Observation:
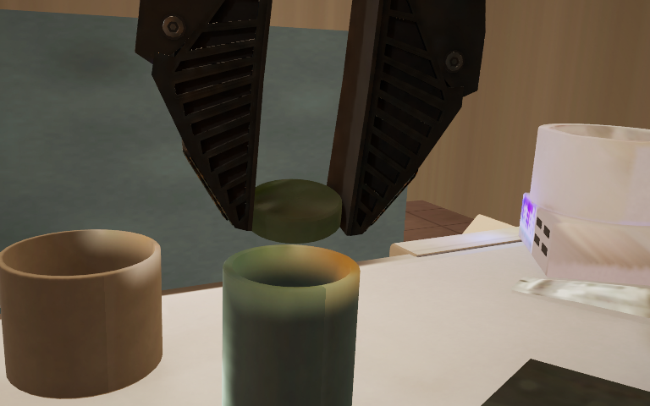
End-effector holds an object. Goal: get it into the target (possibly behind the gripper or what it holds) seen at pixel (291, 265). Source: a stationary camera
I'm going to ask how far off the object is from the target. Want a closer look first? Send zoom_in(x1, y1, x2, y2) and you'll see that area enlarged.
zoom_in(190, 140, 420, 370)
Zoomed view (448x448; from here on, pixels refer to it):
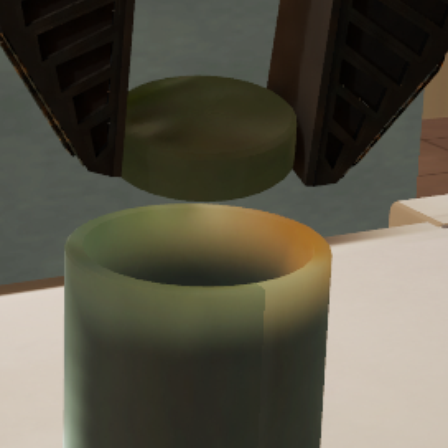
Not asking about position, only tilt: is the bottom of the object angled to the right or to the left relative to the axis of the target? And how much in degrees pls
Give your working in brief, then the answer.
Bottom at (202, 156)
10 mm back along its center line: (203, 92)
If it were straight, that would be at (204, 87)
The difference has a component of 0.5 px to the left
At about 7.28 px/mm, that's 0.5 / 7.28 = 0.1 mm
Its upper end leans asin(0.1 / 10) = 1° that way, so its bottom points to the right
=> Right, 1°
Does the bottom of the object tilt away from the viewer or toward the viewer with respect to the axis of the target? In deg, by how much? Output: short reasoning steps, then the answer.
If it were straight, the object would be seen about 74° from end-on
It's seen about 62° from end-on
Its upper end leans 74 - 62 = 12° toward the viewer, so its bottom points away from the viewer
=> Away, 12°
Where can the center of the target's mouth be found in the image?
(199, 243)
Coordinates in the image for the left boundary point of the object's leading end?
(109, 154)
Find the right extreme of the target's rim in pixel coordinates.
(314, 247)
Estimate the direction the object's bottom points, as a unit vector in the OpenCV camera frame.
[-0.05, 0.90, 0.44]
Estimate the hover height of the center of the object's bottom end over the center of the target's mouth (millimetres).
12.8 mm
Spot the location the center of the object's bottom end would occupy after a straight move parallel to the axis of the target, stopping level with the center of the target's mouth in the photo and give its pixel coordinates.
(199, 243)
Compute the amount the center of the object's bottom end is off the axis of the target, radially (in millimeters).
0.2 mm
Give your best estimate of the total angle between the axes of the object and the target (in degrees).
12°
